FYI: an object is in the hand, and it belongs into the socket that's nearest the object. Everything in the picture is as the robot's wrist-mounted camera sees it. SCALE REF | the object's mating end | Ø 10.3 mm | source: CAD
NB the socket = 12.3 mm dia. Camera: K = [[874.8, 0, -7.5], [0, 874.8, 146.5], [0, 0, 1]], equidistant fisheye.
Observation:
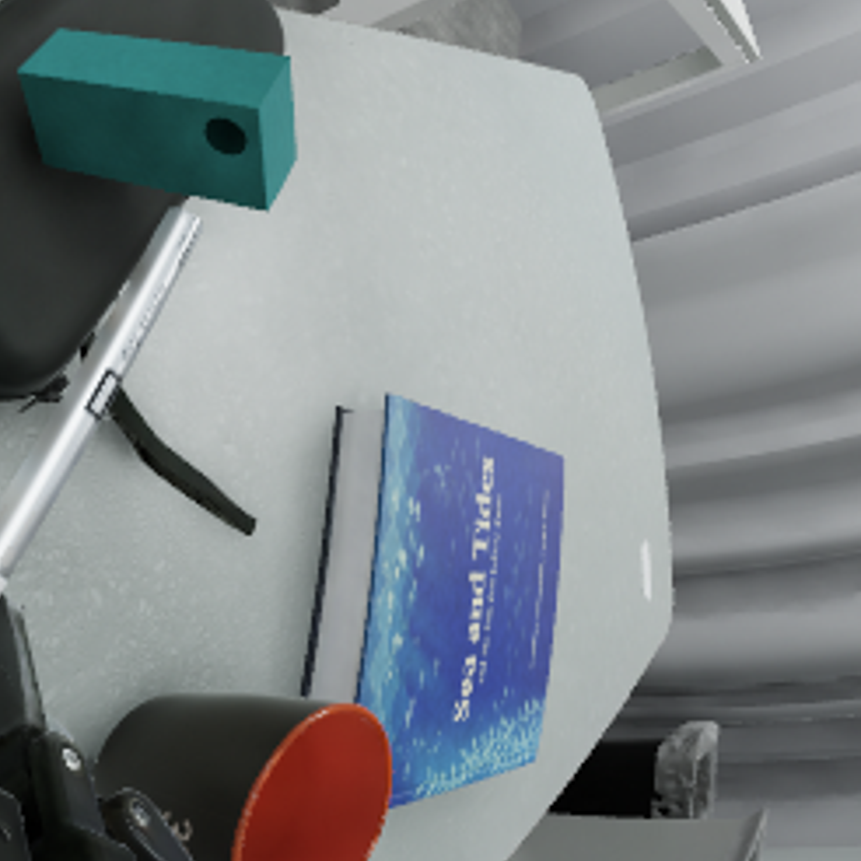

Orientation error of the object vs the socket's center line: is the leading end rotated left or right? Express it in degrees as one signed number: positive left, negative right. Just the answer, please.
4.8
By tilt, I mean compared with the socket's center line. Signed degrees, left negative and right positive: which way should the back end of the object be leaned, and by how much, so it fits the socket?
-4.8°
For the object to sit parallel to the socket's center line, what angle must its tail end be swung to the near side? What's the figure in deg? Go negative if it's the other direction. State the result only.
7.8
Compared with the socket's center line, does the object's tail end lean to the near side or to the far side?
far side
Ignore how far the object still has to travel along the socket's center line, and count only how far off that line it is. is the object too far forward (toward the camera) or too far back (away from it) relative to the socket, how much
too far back, 7.4 mm
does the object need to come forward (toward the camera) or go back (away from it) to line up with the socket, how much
forward, 7.4 mm
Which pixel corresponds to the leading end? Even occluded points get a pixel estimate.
(185, 219)
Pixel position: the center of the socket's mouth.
(225, 136)
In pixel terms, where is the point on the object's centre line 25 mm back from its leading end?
(143, 298)
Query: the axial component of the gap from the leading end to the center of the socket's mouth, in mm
25.3
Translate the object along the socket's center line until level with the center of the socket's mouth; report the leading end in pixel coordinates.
(224, 159)
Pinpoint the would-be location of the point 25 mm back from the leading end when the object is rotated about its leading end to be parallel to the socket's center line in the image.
(140, 287)
